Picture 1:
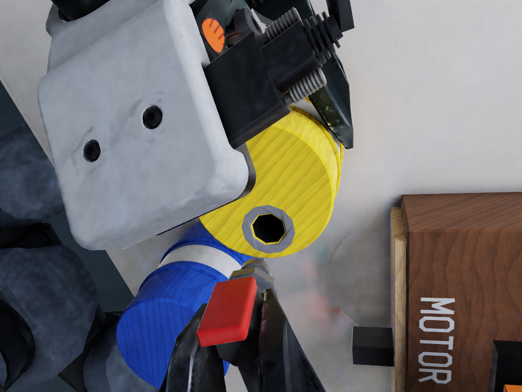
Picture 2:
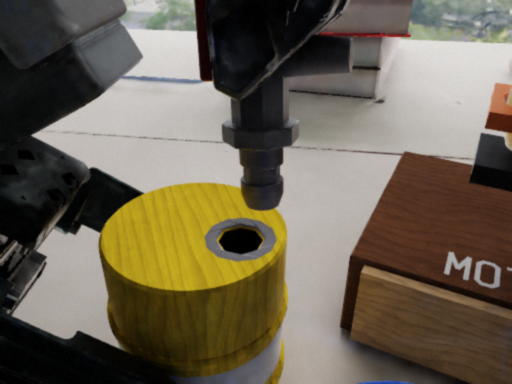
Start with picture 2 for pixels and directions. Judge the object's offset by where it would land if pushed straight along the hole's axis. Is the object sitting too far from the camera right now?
No

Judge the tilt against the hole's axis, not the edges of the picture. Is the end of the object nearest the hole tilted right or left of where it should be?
right

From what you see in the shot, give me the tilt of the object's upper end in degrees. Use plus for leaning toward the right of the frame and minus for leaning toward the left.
-1.9°

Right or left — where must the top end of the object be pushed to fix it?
It must be pushed to the right.

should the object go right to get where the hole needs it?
no

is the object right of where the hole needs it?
yes

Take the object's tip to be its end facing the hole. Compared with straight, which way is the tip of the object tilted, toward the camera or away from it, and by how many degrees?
Toward the camera, 8.9°

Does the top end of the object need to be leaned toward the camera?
Yes

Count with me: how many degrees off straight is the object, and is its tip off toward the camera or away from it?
8.9 degrees, toward the camera.
